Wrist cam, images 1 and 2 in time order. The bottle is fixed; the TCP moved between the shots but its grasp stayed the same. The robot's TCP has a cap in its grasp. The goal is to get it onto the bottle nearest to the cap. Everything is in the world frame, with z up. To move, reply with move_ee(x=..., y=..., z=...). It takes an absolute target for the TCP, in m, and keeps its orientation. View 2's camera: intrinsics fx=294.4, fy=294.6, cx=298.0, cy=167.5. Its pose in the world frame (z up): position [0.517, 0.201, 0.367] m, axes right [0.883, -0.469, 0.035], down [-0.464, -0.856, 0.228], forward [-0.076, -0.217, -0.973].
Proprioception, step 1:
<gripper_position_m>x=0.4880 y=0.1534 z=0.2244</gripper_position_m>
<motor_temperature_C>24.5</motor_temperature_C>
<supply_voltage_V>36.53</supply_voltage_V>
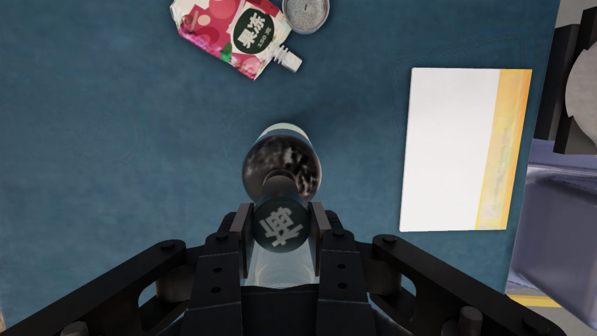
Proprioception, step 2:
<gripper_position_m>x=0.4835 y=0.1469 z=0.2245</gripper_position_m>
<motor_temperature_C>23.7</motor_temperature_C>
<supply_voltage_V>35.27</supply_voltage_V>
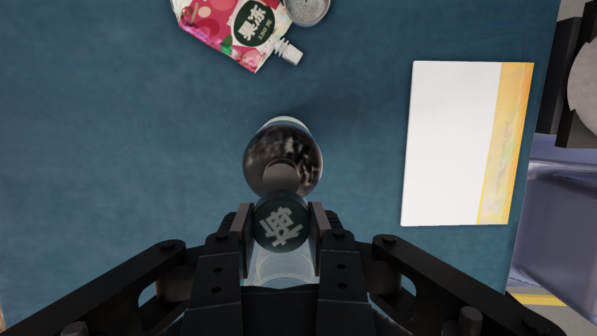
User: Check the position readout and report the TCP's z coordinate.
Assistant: 0.2245 m

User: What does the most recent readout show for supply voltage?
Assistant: 35.27 V

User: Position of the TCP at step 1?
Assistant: x=0.4880 y=0.1534 z=0.2244

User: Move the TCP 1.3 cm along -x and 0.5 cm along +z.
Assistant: move_ee(x=0.4705, y=0.1469, z=0.2295)
